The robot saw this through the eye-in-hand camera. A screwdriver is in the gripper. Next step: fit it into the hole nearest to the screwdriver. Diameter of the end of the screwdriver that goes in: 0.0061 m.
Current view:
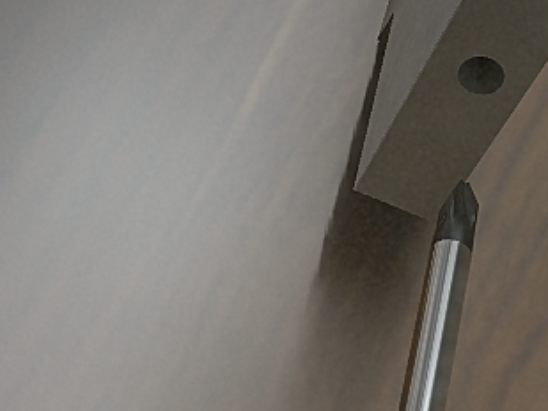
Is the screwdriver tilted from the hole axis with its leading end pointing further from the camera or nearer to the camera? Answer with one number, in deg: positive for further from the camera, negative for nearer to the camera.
0
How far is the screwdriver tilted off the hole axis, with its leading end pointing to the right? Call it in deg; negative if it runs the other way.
1
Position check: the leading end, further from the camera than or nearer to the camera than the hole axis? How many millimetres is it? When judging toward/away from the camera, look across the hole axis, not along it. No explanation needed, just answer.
2.4 mm nearer
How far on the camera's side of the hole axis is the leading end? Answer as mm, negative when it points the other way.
2.4
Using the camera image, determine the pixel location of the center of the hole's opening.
[481, 75]
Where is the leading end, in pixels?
[463, 184]
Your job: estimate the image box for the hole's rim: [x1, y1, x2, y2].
[457, 56, 504, 94]
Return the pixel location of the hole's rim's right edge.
[504, 79]
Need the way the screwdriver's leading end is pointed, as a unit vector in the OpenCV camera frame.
[0.19, -0.84, 0.51]
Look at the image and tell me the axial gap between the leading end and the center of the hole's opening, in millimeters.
26.3
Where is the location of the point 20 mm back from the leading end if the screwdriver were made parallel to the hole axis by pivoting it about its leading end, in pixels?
[446, 287]
